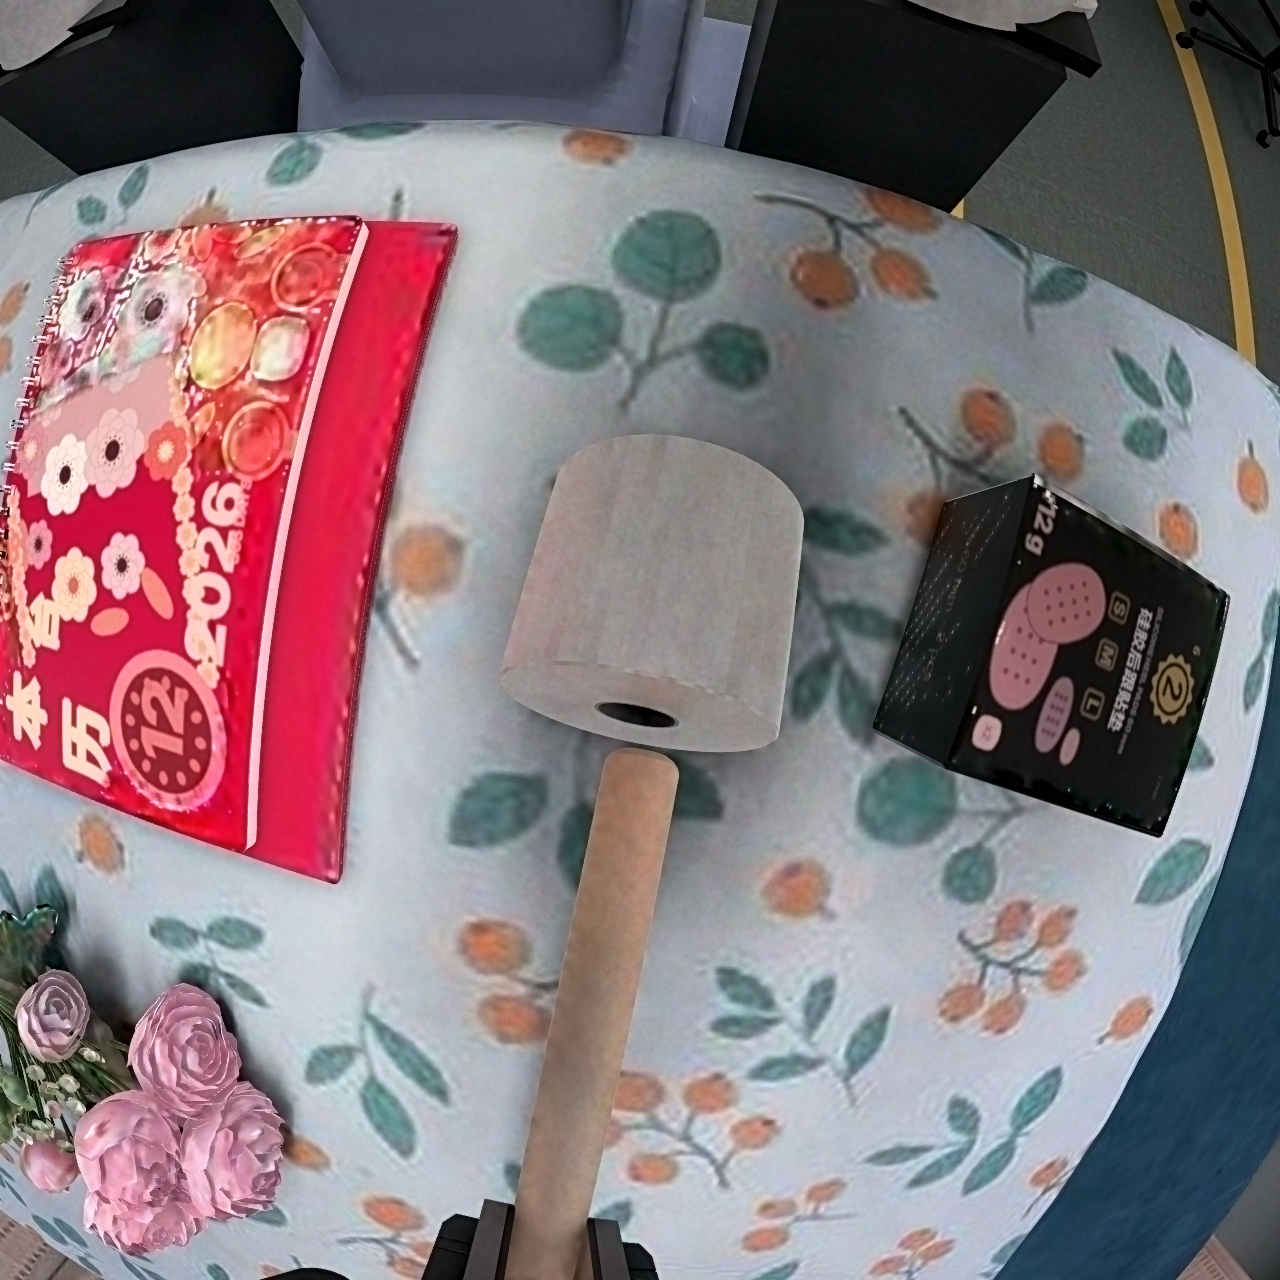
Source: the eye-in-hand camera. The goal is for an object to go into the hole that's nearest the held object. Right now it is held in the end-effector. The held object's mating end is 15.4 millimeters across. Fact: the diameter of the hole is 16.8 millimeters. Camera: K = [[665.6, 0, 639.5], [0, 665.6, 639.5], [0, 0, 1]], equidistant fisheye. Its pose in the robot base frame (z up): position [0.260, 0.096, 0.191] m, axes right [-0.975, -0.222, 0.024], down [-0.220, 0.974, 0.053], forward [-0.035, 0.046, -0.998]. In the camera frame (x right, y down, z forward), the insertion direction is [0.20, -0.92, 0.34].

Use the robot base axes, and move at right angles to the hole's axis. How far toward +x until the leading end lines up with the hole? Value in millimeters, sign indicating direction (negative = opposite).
3
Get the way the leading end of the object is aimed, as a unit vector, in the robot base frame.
[0.01, -0.92, -0.38]
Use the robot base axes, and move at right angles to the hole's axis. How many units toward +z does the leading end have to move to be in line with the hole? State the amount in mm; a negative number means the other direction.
-3
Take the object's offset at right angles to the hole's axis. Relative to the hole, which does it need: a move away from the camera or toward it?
away
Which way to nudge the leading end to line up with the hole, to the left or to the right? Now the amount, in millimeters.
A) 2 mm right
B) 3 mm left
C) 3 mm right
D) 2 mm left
B
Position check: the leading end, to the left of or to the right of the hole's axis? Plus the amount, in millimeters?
Right, 3 mm
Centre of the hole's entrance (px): (636, 715)
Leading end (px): (645, 749)
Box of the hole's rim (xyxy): [597, 702, 675, 727]
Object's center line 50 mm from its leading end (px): (598, 988)
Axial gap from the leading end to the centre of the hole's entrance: 7 mm
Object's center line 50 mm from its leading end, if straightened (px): (595, 988)
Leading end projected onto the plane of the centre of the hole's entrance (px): (652, 715)
